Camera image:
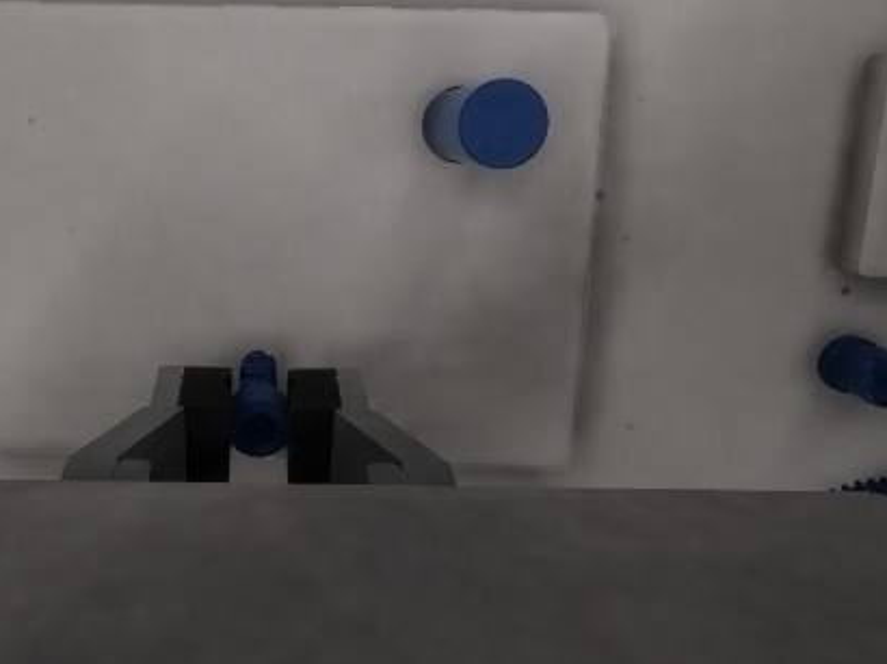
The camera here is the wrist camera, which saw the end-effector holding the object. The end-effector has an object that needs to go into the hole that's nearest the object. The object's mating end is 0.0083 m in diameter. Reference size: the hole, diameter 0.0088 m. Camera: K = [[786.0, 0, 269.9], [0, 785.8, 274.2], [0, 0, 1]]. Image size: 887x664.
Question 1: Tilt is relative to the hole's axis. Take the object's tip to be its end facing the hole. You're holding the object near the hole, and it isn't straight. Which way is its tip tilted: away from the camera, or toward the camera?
toward
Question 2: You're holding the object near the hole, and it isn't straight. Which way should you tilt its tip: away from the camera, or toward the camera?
away
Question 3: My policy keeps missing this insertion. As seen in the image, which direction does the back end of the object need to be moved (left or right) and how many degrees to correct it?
Left, 4.0 degrees
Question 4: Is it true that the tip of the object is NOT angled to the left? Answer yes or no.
no
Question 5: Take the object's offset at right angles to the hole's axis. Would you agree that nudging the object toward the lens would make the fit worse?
Yes
